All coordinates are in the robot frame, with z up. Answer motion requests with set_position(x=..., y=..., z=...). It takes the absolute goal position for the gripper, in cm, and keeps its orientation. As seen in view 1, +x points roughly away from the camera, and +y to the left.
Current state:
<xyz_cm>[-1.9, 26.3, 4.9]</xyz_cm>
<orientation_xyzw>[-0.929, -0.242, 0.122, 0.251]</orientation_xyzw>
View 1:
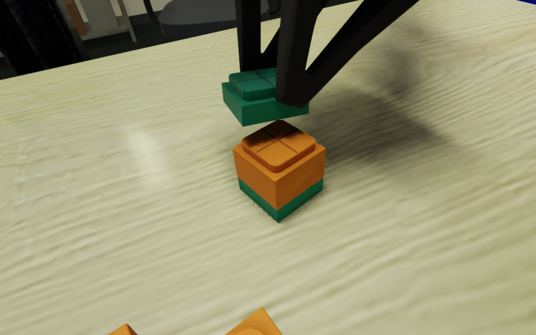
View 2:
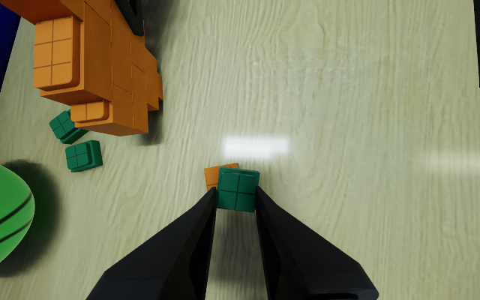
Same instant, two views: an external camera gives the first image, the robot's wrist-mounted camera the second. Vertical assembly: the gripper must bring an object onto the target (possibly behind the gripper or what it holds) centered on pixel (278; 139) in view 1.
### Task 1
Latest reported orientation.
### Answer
[-0.929, -0.242, 0.122, 0.251]

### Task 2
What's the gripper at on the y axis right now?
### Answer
26.3

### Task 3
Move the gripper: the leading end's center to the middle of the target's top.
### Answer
set_position(x=-3.3, y=25.7, z=4.0)
